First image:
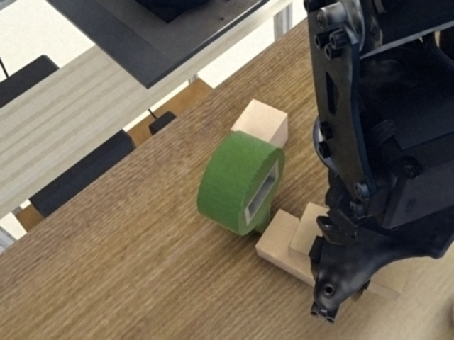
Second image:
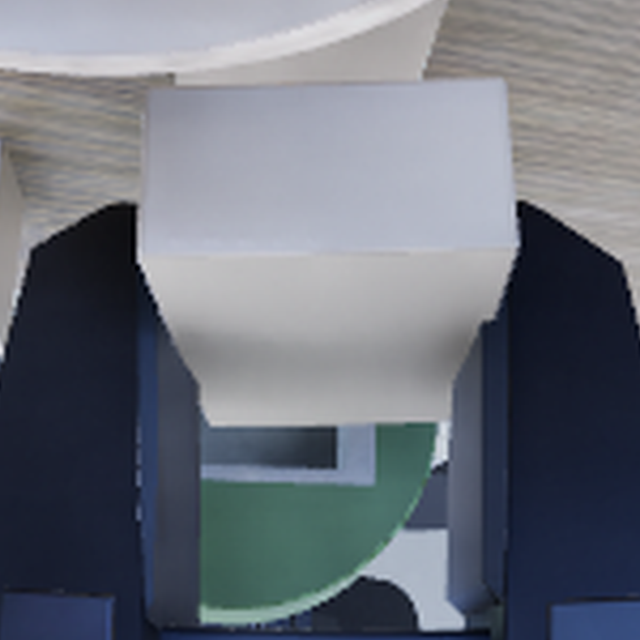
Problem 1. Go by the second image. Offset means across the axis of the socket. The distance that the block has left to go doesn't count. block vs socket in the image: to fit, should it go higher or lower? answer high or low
high
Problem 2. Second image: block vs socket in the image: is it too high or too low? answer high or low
low
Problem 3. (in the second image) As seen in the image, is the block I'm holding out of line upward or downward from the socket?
downward
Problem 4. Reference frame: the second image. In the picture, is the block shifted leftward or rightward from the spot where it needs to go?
It's shifted rightward.
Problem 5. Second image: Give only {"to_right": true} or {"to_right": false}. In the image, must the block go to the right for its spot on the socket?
{"to_right": false}
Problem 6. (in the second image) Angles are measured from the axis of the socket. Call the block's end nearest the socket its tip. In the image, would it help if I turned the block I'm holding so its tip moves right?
No
